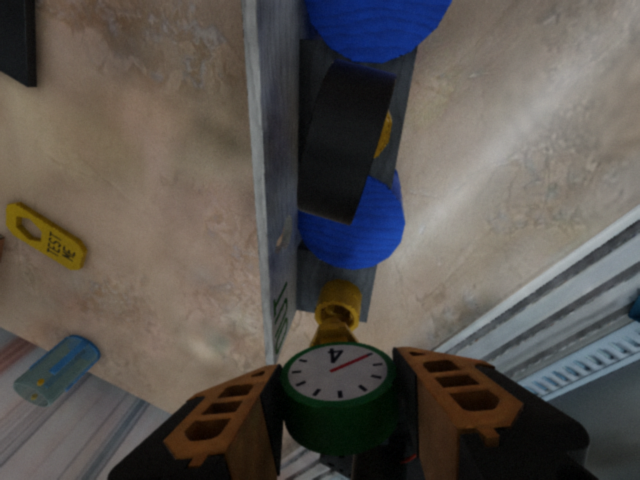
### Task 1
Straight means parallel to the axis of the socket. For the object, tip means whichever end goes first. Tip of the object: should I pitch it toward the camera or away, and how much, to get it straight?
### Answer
Toward, 25°

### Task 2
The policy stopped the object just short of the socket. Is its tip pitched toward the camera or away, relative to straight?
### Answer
Its tip is pitched away from the camera.

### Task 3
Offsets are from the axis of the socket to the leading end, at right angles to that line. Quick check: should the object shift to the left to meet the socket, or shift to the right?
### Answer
It should shift to the right.

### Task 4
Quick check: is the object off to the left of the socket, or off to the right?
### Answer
It's off to the left.

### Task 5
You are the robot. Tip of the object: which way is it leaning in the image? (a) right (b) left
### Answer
b

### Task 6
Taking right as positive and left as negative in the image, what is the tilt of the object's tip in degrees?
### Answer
-8°

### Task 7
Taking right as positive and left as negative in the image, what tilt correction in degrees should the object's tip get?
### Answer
8°
